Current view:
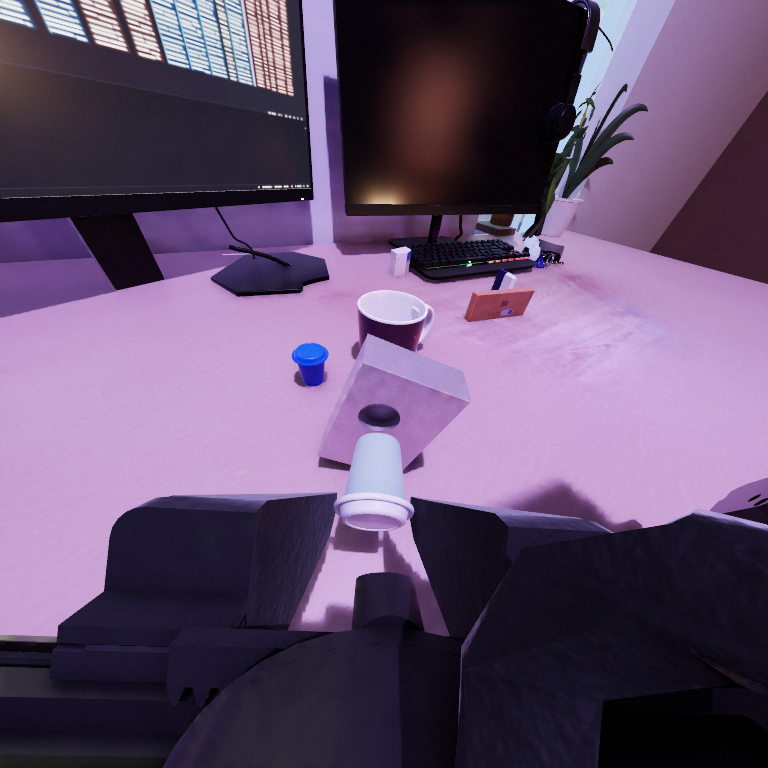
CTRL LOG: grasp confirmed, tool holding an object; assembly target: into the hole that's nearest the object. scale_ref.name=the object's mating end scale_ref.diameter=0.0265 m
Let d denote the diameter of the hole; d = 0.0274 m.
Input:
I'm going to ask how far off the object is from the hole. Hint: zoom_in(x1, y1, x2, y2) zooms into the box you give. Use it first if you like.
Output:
zoom_in(300, 340, 530, 570)
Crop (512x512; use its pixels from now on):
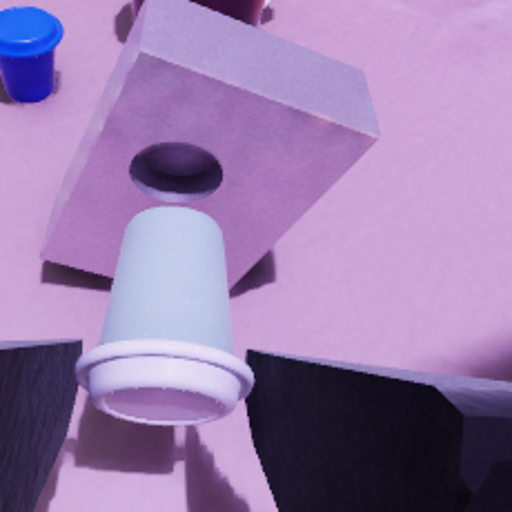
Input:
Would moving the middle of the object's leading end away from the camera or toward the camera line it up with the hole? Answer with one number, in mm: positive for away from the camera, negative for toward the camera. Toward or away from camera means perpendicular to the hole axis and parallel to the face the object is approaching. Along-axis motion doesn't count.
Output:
4.5
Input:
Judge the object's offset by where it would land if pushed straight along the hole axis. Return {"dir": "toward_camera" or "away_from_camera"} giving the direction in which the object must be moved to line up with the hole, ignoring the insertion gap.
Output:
{"dir": "away_from_camera"}
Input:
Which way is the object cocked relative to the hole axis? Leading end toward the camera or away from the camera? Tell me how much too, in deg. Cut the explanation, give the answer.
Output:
toward, 4°
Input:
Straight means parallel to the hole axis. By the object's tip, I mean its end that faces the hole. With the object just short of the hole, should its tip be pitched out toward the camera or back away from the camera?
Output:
Back away from the camera
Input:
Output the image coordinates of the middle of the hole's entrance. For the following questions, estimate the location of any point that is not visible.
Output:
(176, 174)
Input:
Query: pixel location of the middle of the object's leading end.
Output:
(174, 229)
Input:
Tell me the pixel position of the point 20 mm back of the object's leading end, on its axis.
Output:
(169, 305)
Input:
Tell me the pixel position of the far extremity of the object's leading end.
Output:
(172, 252)
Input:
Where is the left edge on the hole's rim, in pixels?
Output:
(129, 170)
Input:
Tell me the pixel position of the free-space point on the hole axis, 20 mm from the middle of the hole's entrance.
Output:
(171, 232)
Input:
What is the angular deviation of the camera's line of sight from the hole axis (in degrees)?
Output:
50°
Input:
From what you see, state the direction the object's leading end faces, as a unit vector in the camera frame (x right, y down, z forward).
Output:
[0.05, -0.72, 0.69]
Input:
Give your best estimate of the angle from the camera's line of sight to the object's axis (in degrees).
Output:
60°
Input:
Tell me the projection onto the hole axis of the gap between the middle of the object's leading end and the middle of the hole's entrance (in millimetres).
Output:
22.2 mm
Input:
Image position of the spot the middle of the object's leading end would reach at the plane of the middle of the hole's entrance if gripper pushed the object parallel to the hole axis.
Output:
(179, 164)
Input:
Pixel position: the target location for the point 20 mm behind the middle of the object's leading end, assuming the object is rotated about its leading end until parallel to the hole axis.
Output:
(168, 302)
